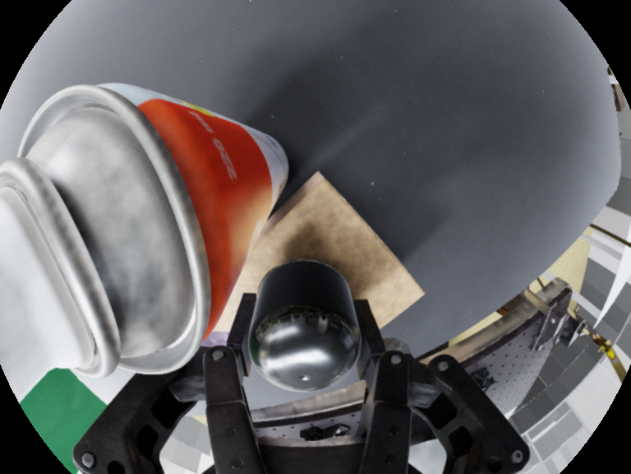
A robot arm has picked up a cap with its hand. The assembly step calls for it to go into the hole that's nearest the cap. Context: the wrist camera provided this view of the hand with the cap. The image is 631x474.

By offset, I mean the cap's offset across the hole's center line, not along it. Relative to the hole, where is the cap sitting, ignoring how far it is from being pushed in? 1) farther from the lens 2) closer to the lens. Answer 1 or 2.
2
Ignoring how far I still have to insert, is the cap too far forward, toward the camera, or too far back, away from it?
It's too far forward.
